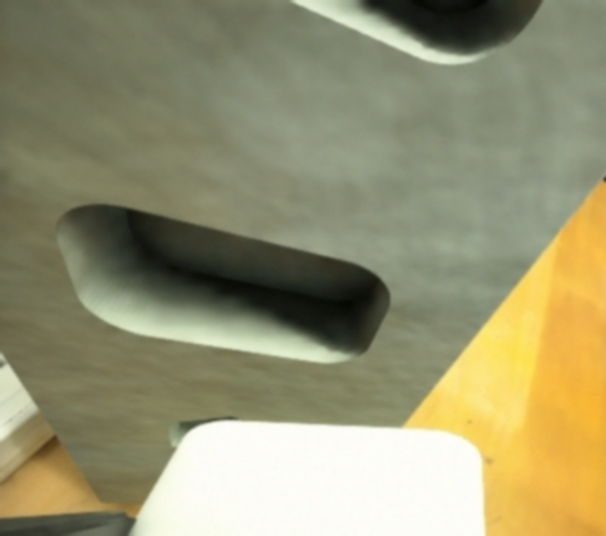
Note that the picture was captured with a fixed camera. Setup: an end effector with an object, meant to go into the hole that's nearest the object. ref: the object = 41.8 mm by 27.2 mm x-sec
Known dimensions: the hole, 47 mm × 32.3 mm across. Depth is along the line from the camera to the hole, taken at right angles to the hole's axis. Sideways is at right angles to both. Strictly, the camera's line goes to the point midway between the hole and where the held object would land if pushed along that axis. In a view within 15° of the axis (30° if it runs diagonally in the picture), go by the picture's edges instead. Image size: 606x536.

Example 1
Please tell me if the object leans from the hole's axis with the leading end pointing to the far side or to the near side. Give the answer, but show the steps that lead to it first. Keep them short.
If it were straight, the object would be seen about 74° from end-on
It's seen about 63° from end-on
Its rear end leans 74 - 63 = 11° to the near side, so its leading end points to the far side
Answer: far side
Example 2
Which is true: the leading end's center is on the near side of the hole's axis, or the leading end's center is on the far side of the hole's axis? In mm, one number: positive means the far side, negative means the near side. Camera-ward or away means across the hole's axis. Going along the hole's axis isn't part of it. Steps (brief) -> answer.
Leading end at (340, 476), hole at (241, 302)
Gap along the axis ≈ 25.1 mm
Pushed straight in, it lands at (360, 336)
Its miss has a component of 12.6 px to the far side
Scale that way ≈ 3.13 px/mm
Offset = 12.6 / 3.13 = 4.0 mm
Answer: 4.0
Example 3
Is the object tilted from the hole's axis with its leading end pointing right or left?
right
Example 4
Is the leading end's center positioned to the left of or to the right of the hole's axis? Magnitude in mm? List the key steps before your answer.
Leading end at (340, 476), hole at (241, 302)
Gap along the axis ≈ 25.1 mm
Pushed straight in, it lands at (360, 336)
Its miss has a component of 124.0 px right
Scale that way ≈ 5.91 px/mm
Offset = 124.0 / 5.91 = 21.0 mm
Answer: right, 21.0 mm
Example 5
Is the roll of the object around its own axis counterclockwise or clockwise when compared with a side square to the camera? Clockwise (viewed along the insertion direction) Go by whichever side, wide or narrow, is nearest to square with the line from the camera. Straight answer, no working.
counterclockwise
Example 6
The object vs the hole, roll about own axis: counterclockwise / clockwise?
counterclockwise
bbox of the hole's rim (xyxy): [55, 205, 390, 362]
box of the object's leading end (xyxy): [166, 416, 489, 520]
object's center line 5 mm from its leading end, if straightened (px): (334, 514)
